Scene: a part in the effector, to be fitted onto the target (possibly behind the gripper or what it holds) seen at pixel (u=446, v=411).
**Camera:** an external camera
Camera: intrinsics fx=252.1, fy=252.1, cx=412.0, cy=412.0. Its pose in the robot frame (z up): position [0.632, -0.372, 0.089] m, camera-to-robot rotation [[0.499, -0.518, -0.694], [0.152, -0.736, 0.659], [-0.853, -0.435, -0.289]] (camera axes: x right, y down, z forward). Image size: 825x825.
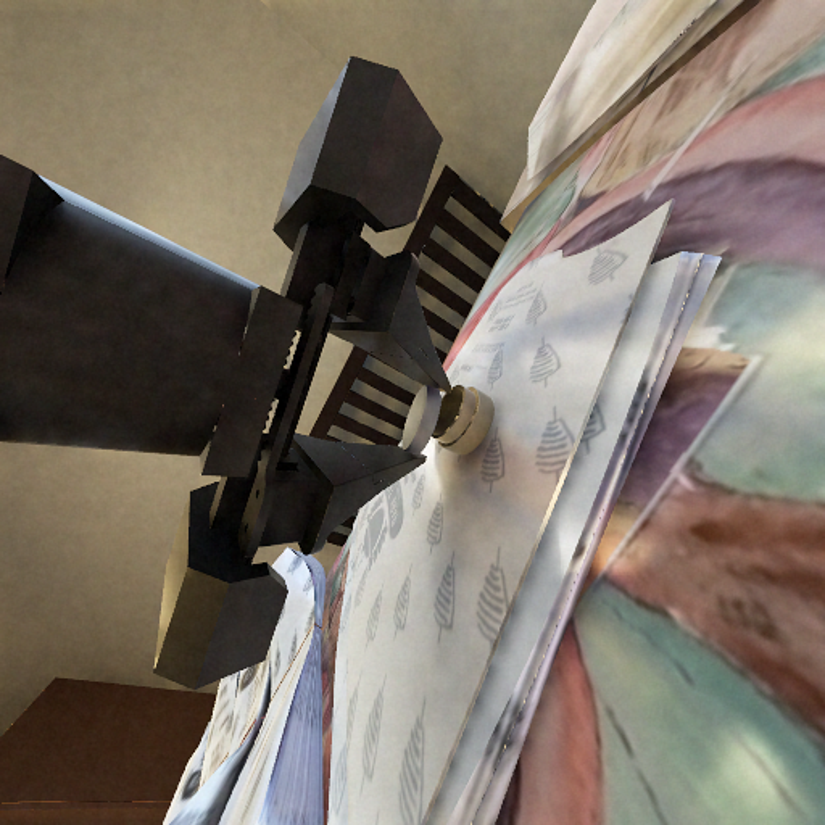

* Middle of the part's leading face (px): [427, 421]
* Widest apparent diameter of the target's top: 60 px
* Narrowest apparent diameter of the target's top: 24 px
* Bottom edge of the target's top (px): [432, 437]
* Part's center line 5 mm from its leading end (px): [418, 418]
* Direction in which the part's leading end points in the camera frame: [0.93, 0.32, 0.18]
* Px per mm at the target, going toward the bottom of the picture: 1.8
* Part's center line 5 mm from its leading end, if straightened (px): [419, 417]
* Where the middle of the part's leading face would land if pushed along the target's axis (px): [435, 425]

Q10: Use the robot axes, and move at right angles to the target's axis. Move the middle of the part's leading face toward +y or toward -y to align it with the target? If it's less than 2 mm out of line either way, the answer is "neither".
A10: +y

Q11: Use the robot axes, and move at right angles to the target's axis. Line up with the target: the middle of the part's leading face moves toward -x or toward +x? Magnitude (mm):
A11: +x, 10 mm

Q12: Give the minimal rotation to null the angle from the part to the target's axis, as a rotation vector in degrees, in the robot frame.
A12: [-2, 10, 0]

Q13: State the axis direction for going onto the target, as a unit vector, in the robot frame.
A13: [0.00, 0.00, -1.00]

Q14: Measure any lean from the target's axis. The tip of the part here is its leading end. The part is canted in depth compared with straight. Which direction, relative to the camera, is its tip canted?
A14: Toward the camera

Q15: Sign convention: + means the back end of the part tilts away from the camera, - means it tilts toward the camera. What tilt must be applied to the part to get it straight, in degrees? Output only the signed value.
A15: -6

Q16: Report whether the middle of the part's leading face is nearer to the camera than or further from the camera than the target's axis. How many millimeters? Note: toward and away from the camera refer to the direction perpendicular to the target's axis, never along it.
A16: Unclear from this view: probably between 2 mm further and 12 mm further. A closer look or another angle would help.
